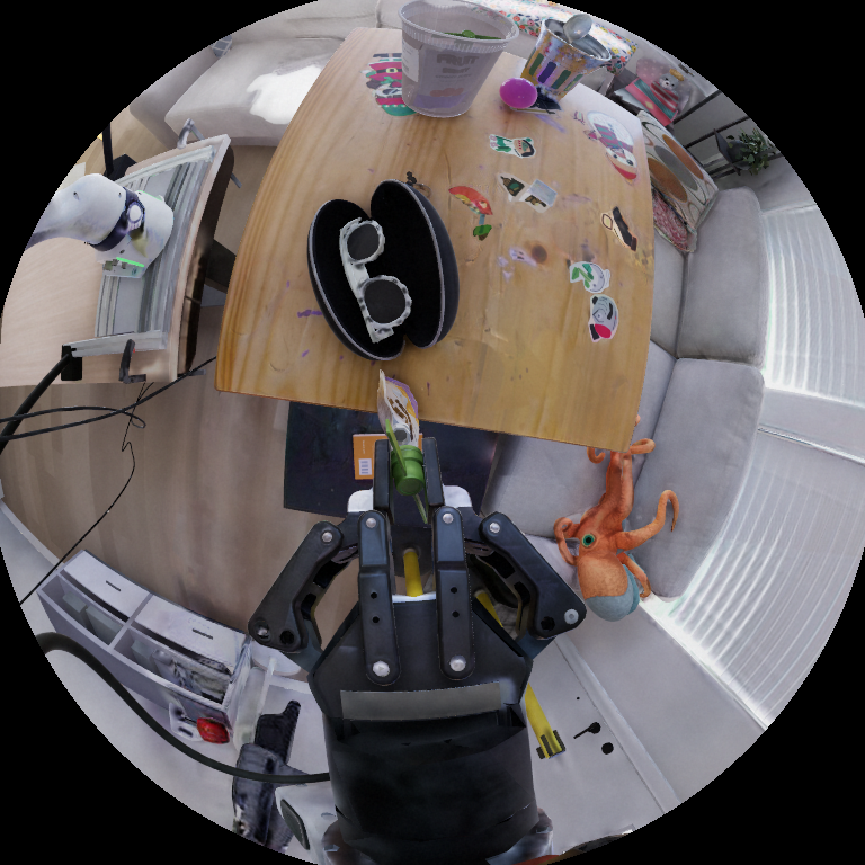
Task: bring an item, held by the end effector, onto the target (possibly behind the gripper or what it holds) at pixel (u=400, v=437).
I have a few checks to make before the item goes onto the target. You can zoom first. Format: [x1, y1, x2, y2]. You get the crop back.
[340, 370, 460, 490]
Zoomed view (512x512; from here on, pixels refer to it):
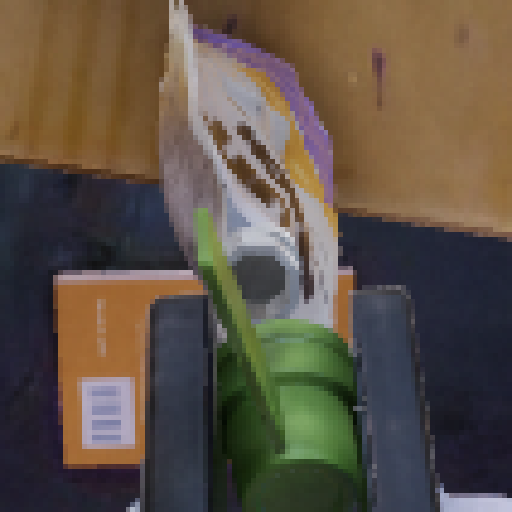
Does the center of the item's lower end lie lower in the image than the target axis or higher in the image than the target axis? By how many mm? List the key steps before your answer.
Leading end at [280, 375], target at [256, 287]
Gap along the axis ≈ 26.6 mm
Pushed straight on, it lands at [267, 319]
Its miss has a component of 32.5 px toward the bottom of the picture
Scale that way ≈ 7.13 px/mm
Offset = 32.5 / 7.13 = 4.6 mm
So: Lower, 4.6 mm
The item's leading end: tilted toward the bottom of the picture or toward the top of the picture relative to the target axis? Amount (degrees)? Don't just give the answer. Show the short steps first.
Leading end at [280, 375]
20 mm back along its center line: [302, 501]
If it were straight, that would be at [294, 431]
The difference has a component of 76.4 px toward the bottom of the picture
At about 8.91 px/mm, that's 76.4 / 8.91 = 8.6 mm
Its back end leans asin(8.6 / 20) = 25° that way, so its leading end points toward the top of the picture
So: Up, 25°
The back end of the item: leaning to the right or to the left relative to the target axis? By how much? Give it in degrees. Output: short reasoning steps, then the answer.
Leading end at [280, 375]
20 mm back along its center line: [302, 501]
If it were straight, that would be at [294, 431]
The difference has a component of 7.6 px to the right
At about 9.53 px/mm, that's 7.6 / 9.53 = 0.8 mm
Its back end leans asin(0.8 / 20) = 2° that way, so its leading end points to the left
So: Right, 2°
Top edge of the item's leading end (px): [282, 316]
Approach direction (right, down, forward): [-0.15, -0.21, 0.97]
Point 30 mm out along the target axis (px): [270, 346]
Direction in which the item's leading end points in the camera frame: [-0.18, -0.61, 0.77]
